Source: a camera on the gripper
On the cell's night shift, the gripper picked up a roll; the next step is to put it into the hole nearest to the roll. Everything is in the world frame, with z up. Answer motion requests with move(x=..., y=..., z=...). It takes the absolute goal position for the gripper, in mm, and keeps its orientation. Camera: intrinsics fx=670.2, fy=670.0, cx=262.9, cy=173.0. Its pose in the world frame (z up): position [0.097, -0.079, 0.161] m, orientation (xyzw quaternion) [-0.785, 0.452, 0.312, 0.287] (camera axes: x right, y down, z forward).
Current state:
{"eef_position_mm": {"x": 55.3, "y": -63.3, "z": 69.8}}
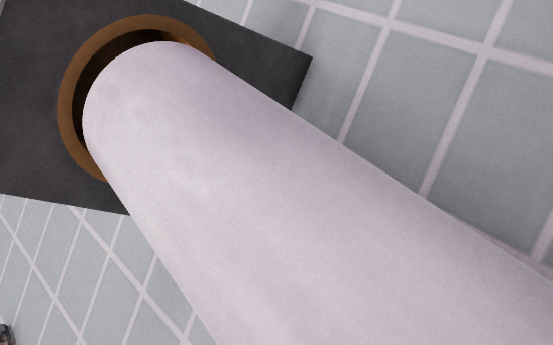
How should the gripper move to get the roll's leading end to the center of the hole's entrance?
move(x=55.2, y=-52.9, z=69.3)
